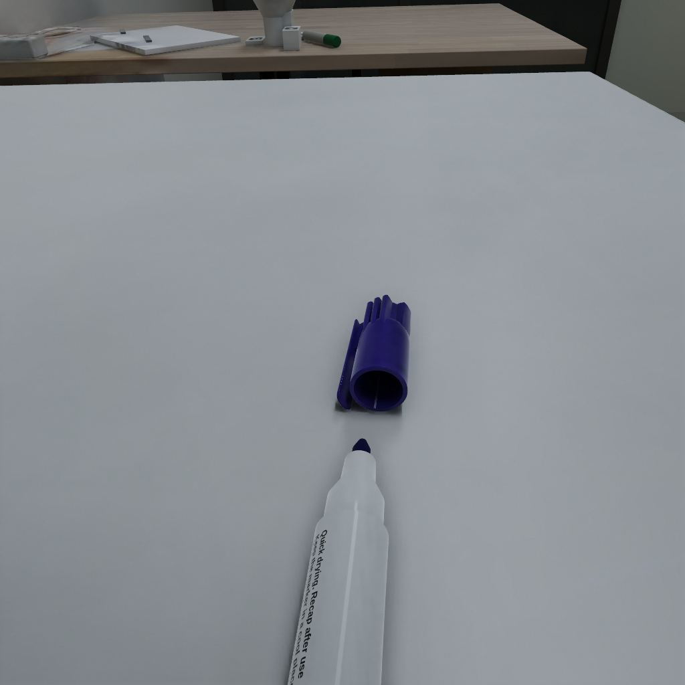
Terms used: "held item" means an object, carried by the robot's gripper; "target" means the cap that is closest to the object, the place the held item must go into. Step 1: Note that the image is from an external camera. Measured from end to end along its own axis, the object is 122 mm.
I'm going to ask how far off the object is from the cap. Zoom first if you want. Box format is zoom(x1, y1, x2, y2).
zoom(270, 350, 490, 570)
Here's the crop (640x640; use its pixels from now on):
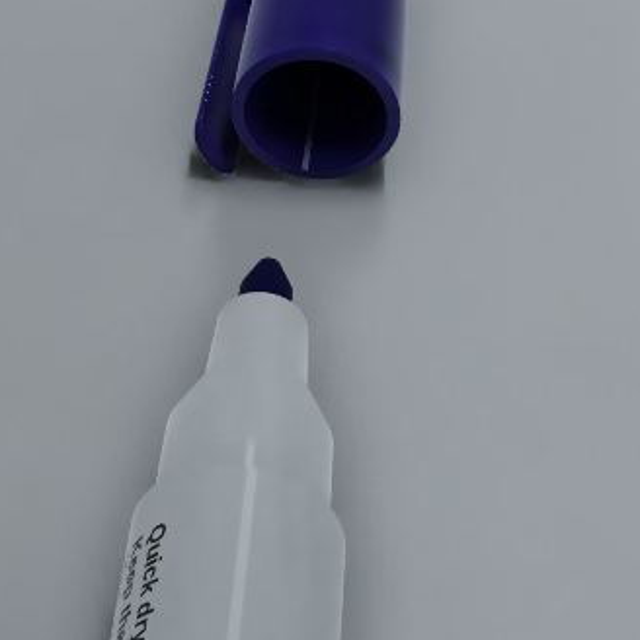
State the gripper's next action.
Swing the object's tail end 2 deg farther from the camera, pivoting on its leading end. Shift the object 2 mm right. Then slide it straight in.
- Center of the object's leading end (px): (269, 262)
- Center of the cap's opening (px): (315, 116)
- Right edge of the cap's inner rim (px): (387, 127)
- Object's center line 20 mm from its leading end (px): (248, 445)
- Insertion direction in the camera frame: [0.13, -0.57, 0.81]
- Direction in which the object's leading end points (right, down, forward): [0.11, -0.54, 0.84]
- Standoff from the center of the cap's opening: 19 mm
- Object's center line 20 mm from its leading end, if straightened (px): (241, 451)
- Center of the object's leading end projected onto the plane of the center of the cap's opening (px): (290, 120)
